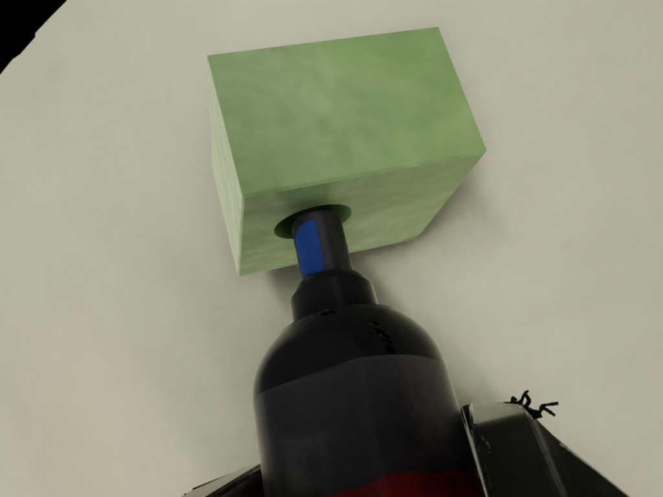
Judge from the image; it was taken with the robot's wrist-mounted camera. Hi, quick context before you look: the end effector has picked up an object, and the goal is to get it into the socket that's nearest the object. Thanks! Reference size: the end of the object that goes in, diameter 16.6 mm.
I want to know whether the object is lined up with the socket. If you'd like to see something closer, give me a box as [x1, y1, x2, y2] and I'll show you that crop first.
[160, 80, 520, 440]
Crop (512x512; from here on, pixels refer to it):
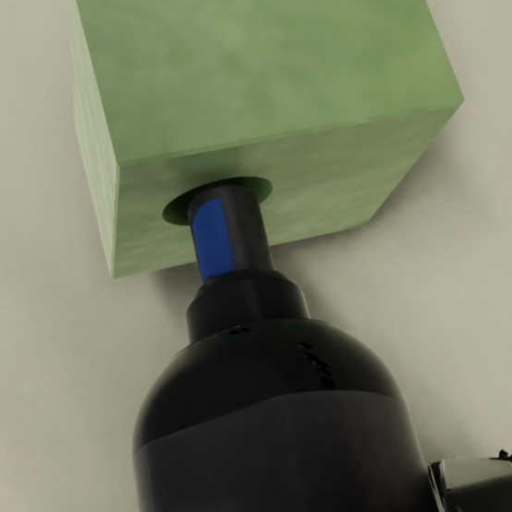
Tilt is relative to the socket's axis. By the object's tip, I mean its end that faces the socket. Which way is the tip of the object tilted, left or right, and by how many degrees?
Right, 3 degrees
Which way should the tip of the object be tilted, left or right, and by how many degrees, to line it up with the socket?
Left, 3 degrees
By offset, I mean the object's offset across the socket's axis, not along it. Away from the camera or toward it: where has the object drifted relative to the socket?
Toward it
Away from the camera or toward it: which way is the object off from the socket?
toward
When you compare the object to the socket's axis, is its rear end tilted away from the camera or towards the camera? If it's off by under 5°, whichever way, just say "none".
Towards
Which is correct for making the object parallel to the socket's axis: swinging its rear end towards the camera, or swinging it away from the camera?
Away
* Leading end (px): (222, 204)
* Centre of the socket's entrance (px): (217, 202)
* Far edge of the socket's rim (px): (223, 219)
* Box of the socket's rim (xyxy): [162, 176, 272, 225]
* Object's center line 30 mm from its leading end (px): (264, 399)
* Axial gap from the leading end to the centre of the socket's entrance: 3 mm
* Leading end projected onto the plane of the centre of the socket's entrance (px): (217, 186)
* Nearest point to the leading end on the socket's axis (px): (222, 219)
